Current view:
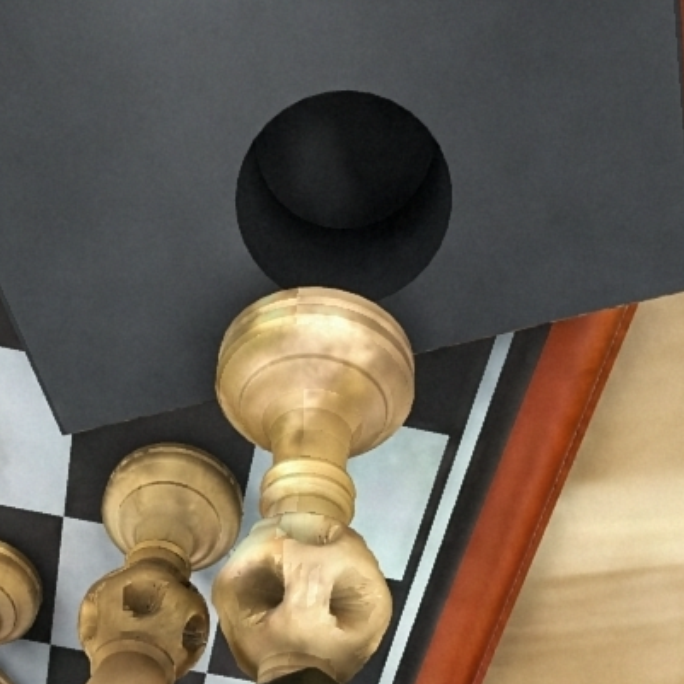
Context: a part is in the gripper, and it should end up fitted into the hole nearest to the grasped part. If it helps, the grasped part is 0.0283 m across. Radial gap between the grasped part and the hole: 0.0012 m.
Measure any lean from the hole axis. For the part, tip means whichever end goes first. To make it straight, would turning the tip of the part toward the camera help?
No

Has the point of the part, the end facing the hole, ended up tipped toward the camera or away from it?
Toward the camera

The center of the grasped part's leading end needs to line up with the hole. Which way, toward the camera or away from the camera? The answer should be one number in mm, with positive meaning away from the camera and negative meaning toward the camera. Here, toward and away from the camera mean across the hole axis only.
-20.4

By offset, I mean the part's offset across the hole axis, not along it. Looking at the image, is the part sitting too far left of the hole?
Yes

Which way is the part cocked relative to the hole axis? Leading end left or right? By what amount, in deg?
1 deg right
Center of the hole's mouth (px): (343, 204)
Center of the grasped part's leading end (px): (316, 361)
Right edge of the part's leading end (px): (413, 366)
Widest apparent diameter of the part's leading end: 193 px
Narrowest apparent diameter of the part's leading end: 146 px
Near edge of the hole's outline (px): (349, 90)
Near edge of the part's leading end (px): (318, 282)
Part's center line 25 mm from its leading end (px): (306, 489)
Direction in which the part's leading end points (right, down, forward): [0.08, -0.76, 0.64]
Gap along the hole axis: 8.9 mm
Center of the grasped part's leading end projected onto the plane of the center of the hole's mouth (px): (317, 336)
